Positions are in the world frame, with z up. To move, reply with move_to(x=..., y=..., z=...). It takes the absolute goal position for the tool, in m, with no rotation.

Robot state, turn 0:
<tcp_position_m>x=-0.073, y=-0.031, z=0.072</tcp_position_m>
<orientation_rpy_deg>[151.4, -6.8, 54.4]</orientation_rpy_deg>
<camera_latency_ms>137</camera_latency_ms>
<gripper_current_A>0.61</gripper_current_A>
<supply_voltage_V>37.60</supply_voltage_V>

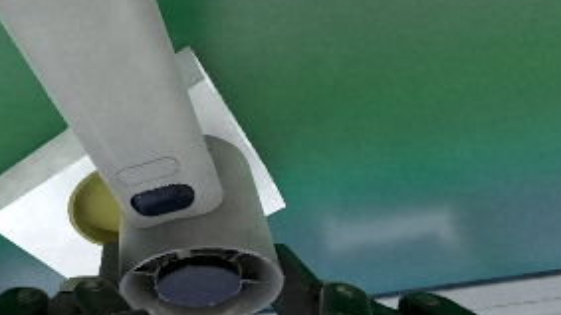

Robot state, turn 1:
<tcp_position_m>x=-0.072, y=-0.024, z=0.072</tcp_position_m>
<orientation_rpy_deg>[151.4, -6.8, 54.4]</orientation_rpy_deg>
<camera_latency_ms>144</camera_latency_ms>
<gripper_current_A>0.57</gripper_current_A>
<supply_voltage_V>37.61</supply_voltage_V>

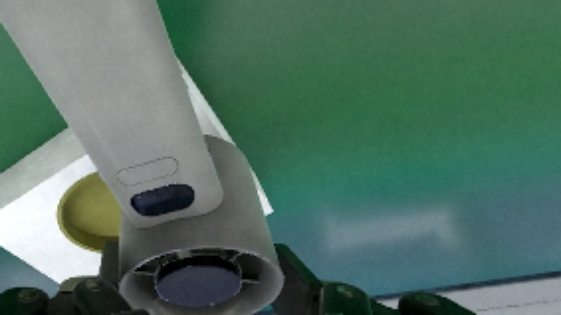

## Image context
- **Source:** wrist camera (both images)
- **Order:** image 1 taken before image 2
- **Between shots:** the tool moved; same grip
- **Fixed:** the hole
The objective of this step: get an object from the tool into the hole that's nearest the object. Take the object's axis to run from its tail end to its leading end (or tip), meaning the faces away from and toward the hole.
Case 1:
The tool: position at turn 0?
x=-0.073, y=-0.031, z=0.072
